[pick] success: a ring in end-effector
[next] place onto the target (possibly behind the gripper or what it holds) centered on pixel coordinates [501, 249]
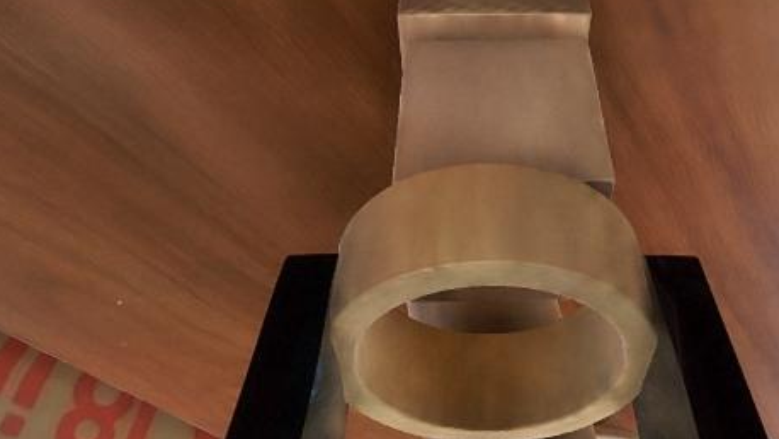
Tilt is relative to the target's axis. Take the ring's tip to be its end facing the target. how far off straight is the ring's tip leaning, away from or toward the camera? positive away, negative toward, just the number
+4°
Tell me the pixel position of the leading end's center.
(488, 265)
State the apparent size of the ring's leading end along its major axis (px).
299 px
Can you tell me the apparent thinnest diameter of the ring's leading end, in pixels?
186 px
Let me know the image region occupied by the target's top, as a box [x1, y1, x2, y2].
[389, 181, 617, 304]
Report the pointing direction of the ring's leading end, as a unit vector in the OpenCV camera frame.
[-0.01, -0.66, 0.76]
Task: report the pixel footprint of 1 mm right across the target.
7.2
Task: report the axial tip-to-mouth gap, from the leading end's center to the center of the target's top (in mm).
2 mm
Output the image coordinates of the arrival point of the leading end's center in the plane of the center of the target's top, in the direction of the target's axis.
(487, 249)
